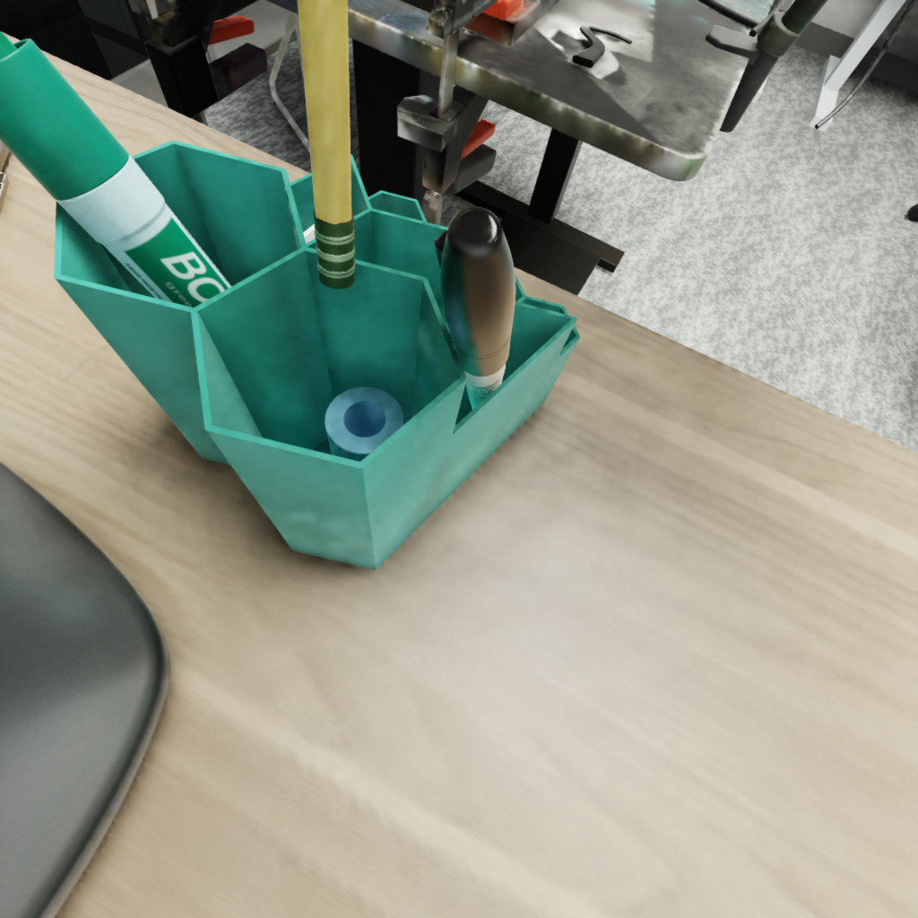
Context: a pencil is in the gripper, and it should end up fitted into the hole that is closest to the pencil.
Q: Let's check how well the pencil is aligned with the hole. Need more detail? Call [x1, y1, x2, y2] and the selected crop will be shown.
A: [120, 20, 580, 480]
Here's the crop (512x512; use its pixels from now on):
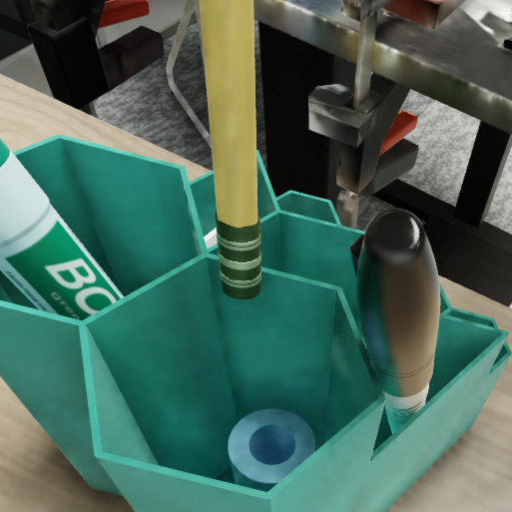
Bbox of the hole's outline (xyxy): [248, 424, 295, 464]
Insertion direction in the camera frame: [-0.13, 0.43, 0.89]
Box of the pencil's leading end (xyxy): [221, 277, 261, 301]

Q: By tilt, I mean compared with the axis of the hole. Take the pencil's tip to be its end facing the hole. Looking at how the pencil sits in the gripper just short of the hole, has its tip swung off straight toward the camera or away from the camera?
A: Its tip has swung 8.3° toward the camera.

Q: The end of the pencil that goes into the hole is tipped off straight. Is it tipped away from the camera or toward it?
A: toward
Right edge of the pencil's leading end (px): (261, 289)

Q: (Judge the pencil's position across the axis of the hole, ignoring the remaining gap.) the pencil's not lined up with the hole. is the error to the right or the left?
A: to the left
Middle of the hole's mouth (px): (272, 444)
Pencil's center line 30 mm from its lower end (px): (232, 117)
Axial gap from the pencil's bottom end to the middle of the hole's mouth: 49.2 mm

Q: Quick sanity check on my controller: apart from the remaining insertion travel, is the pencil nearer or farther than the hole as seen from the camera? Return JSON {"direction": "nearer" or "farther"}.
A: {"direction": "farther"}

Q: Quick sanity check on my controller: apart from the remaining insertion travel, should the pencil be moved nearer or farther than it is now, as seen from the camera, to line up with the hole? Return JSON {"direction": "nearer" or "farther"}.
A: {"direction": "nearer"}
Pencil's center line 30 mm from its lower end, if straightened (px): (220, 131)
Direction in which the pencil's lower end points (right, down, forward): [-0.17, 0.57, 0.81]
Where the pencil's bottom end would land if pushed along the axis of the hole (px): (259, 423)
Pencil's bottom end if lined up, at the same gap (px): (259, 316)

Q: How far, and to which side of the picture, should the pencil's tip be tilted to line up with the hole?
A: 3.8° to the right

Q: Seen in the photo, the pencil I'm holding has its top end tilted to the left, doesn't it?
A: No
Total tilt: 9.1°
